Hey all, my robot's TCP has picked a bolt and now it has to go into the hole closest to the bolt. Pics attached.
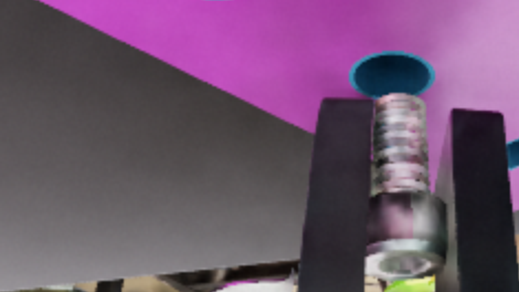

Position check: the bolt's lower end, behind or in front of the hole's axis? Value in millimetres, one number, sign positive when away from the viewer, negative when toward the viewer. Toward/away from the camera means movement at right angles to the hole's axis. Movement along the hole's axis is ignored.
-2.3
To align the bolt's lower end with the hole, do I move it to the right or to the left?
Left
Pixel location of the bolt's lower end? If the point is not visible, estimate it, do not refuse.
[398, 108]
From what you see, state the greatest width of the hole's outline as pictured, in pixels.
77 px
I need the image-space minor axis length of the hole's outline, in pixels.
44 px
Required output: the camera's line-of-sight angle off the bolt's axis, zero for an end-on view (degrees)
58°
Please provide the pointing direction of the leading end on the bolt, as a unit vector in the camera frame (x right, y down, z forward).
[-0.01, -0.85, 0.53]
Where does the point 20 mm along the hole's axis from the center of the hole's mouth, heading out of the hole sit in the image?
[393, 197]
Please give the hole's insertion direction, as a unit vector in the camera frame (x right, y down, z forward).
[0.00, -0.85, 0.53]
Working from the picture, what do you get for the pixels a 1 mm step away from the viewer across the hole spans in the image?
3.7
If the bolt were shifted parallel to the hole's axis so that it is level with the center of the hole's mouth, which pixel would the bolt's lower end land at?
[397, 68]
